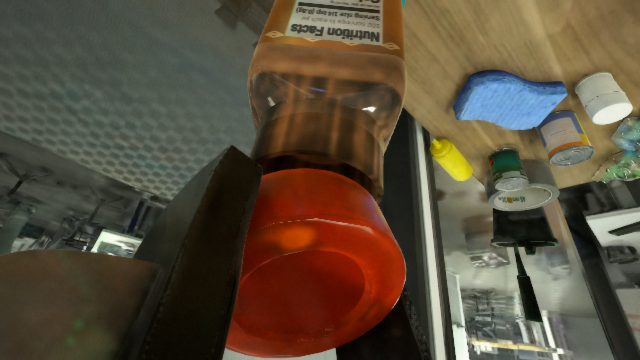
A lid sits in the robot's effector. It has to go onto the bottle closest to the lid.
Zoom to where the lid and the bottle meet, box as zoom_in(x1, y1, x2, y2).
zoom_in(120, 90, 390, 360)
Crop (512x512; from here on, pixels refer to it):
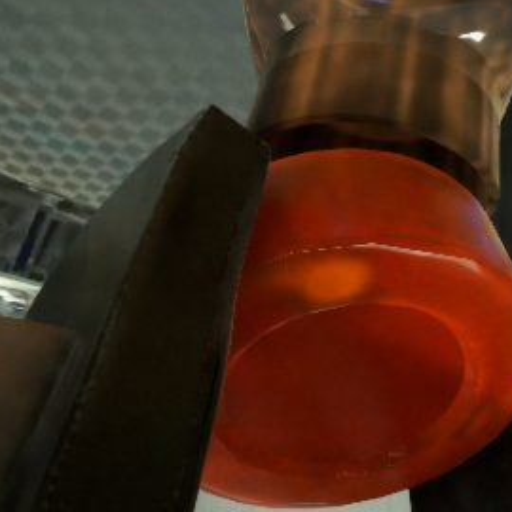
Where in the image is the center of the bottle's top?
[364, 194]
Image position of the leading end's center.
[337, 297]
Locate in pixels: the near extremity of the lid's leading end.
[334, 147]
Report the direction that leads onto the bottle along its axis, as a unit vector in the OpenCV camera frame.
[0.12, -0.85, 0.51]
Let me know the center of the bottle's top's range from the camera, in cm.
7.2 cm
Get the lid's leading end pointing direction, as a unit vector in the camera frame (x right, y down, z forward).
[-0.17, -0.51, 0.84]
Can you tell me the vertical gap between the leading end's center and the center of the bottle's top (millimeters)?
14.6 mm
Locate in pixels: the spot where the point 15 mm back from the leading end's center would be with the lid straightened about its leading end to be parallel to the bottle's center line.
[316, 424]
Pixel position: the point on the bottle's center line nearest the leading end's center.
[349, 294]
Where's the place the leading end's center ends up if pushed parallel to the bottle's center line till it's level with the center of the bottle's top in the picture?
[353, 199]
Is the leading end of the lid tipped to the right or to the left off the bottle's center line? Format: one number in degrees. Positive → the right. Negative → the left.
-13
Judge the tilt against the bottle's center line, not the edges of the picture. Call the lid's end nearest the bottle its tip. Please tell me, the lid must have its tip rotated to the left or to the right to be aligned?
To the right.
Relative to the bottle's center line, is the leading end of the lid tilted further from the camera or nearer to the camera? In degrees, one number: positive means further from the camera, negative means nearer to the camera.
30
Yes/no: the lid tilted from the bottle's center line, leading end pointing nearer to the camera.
no
